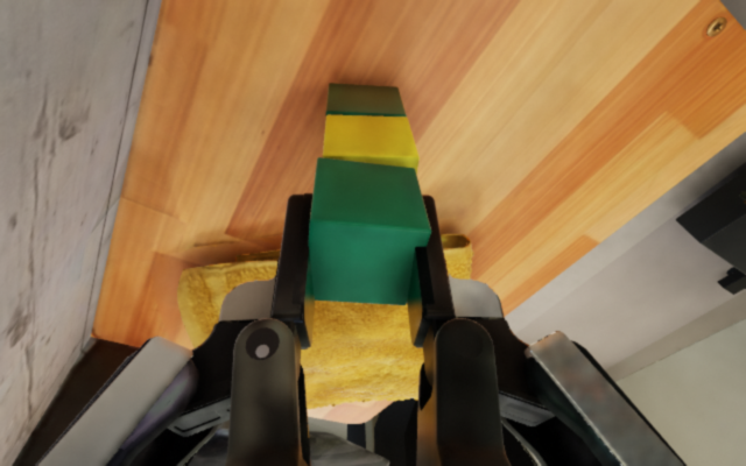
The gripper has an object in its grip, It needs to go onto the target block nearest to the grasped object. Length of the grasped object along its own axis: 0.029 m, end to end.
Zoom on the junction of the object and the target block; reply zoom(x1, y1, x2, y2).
zoom(290, 110, 490, 310)
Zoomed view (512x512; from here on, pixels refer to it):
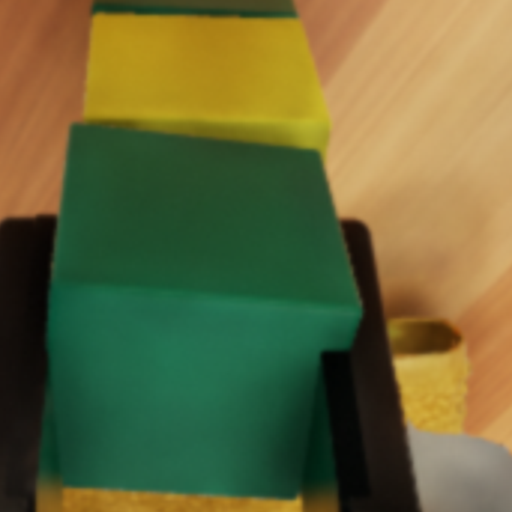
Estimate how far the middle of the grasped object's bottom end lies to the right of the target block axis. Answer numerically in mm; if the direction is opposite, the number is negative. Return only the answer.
-2.9
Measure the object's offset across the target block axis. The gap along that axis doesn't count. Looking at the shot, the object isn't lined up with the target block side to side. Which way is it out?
Left
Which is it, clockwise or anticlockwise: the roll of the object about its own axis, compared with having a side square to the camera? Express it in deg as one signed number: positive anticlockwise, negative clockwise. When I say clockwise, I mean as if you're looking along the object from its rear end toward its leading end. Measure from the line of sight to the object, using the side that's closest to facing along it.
-10
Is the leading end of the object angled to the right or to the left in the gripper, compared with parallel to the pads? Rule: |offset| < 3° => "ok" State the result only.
ok
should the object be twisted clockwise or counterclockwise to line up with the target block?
counterclockwise
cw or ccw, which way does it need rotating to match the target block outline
ccw
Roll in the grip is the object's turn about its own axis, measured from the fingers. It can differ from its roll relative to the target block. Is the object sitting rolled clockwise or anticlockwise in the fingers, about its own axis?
Clockwise
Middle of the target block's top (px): (203, 221)
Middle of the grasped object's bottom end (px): (180, 235)
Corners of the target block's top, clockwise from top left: (81, 116), (334, 121), (304, 310), (89, 309)
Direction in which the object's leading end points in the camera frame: [-0.05, -0.66, 0.75]
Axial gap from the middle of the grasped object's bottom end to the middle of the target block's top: 2.7 mm
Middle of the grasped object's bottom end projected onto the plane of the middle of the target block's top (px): (179, 223)
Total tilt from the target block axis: 0°
